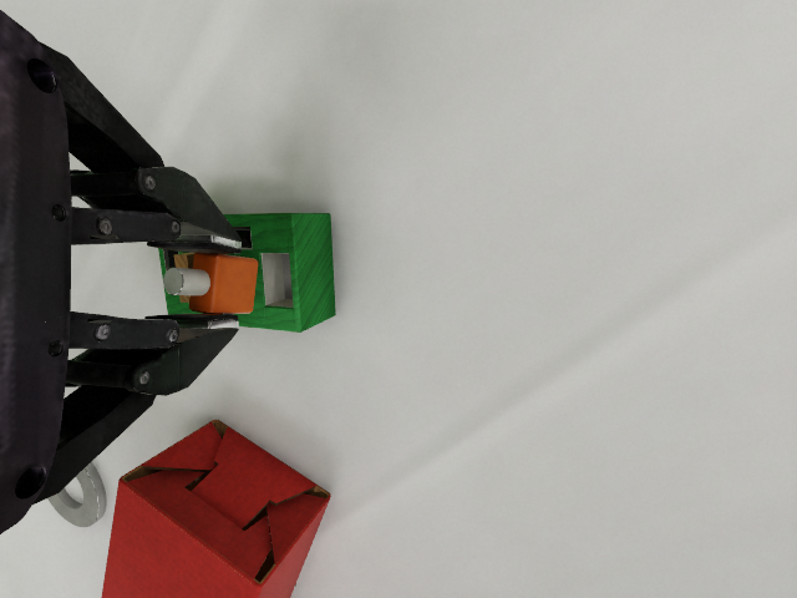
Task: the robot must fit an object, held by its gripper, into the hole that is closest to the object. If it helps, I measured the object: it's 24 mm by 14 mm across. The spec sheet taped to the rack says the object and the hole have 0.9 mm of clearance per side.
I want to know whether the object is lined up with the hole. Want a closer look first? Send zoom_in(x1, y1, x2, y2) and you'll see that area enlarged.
zoom_in(140, 200, 340, 400)
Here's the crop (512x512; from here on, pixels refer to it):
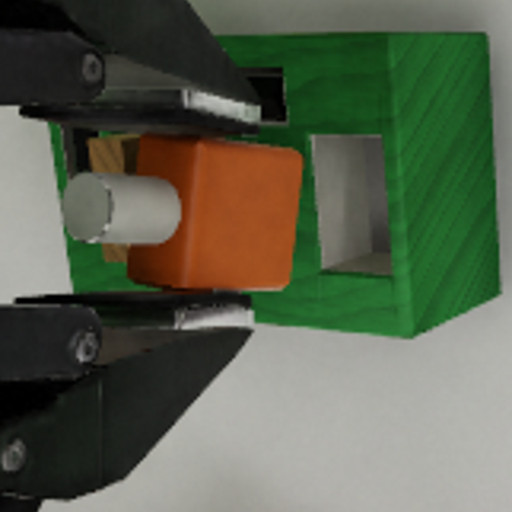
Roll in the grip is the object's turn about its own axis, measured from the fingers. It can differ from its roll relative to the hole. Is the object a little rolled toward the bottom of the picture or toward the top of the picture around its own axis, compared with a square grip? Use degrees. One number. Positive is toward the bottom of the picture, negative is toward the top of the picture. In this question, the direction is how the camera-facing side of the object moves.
6
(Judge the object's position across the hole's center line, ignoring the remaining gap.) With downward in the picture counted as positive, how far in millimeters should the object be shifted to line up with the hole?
+1 mm
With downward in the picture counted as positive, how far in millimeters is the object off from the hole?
-1 mm
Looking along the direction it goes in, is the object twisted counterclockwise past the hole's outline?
No.
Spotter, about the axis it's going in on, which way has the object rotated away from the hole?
Clockwise
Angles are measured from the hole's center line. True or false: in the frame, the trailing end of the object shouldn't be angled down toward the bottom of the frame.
False
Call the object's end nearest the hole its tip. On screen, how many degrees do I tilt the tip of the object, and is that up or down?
12°, up
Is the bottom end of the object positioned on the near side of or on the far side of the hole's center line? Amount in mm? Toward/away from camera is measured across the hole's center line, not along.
4 mm to the far side
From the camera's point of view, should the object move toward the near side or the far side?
Toward the near side.
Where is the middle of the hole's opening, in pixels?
(348, 205)
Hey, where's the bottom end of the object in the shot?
(272, 216)
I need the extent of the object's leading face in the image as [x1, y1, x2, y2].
[236, 146, 310, 287]
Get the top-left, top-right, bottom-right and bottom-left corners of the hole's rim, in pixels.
(306, 133), (380, 134), (391, 277), (319, 271)
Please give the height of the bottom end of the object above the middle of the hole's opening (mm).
16
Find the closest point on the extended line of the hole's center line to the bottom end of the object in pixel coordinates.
(290, 219)
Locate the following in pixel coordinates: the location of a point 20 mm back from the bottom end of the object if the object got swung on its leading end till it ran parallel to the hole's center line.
(181, 238)
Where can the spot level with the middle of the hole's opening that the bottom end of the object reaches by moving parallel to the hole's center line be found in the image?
(332, 202)
